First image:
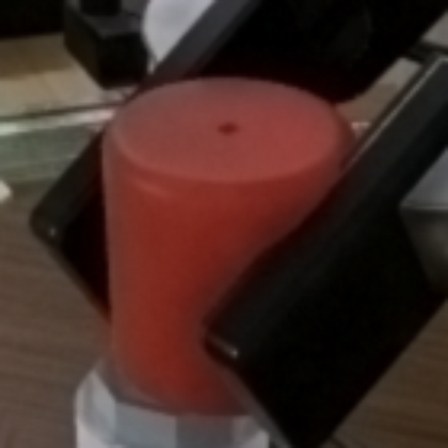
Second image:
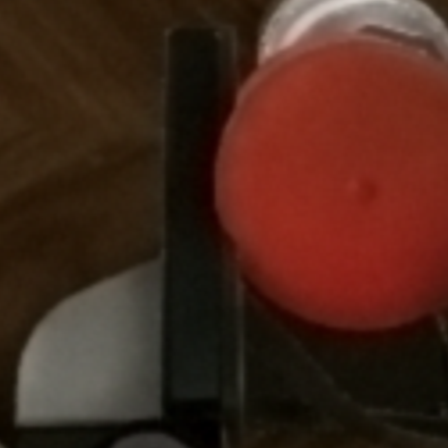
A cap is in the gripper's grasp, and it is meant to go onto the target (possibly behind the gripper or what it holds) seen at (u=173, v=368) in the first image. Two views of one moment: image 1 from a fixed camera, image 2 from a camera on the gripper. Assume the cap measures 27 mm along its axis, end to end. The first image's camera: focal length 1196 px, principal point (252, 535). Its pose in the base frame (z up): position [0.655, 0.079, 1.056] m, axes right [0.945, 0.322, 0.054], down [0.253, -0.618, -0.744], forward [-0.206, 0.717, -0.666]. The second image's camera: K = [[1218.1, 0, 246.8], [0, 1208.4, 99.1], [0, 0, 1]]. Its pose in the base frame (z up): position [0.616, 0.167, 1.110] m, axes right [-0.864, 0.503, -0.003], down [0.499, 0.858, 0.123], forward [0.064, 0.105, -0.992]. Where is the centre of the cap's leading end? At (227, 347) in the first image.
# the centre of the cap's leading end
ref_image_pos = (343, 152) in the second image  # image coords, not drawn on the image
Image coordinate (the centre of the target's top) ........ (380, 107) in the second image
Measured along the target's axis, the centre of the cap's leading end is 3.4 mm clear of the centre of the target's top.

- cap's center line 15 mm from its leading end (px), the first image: (229, 230)

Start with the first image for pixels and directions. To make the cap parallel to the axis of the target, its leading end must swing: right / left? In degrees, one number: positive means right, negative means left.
-2
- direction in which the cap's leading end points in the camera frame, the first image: [-0.03, 0.72, 0.70]
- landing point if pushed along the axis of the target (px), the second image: (341, 147)
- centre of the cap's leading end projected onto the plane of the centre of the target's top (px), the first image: (226, 371)
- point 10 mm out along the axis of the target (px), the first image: (174, 293)

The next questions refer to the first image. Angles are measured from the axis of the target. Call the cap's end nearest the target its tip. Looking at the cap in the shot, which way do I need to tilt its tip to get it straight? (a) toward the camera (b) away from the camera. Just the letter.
a

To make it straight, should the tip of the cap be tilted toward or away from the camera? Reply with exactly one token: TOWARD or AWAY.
TOWARD
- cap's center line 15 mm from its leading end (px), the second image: (353, 171)
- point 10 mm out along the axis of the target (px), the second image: (390, 119)

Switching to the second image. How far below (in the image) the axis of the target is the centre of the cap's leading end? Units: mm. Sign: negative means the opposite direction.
4.6
